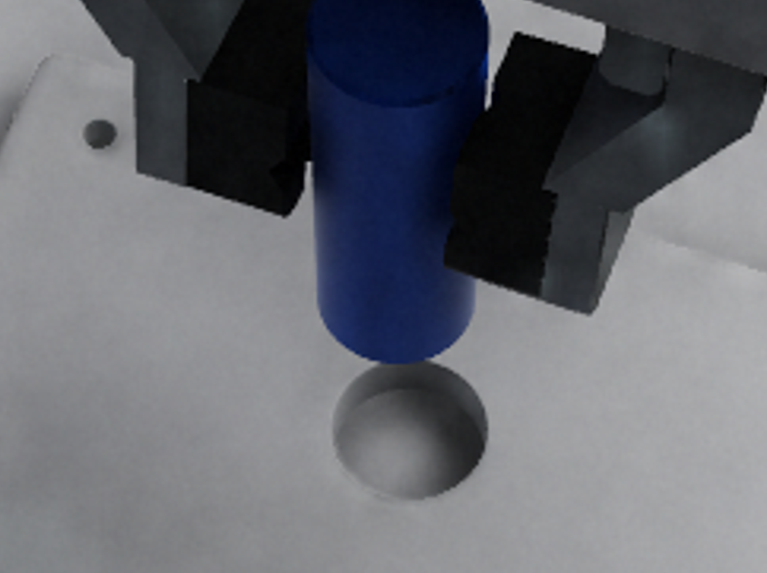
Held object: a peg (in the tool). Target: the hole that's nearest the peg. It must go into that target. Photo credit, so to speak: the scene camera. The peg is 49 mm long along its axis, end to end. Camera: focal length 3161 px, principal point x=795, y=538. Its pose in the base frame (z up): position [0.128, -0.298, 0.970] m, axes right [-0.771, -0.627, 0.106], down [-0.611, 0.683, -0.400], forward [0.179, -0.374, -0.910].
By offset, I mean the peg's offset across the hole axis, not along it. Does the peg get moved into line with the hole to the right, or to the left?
right
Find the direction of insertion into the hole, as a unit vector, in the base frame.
[0.00, 0.00, -1.00]
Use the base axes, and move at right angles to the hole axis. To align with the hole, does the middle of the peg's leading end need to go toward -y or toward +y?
-y
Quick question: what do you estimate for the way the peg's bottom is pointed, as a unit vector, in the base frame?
[0.00, 0.02, -1.00]
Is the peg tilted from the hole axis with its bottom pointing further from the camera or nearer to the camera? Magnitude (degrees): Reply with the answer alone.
Nearer, 1°
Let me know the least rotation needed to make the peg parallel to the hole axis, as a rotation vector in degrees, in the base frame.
[-1, 0, 0]
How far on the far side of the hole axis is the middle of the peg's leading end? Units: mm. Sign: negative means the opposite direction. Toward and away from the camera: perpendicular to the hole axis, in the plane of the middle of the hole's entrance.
-1.3
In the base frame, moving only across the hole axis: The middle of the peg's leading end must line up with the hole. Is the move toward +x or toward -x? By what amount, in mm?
+x, 0.1 mm
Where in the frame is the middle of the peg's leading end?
x=396, y=296
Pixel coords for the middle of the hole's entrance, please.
x=409, y=428
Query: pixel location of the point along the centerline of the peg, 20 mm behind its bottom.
x=397, y=196
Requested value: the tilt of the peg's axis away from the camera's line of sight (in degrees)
29°
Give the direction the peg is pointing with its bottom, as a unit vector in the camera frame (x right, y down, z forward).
[-0.12, 0.41, 0.90]
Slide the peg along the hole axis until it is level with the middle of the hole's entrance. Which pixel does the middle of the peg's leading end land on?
x=399, y=439
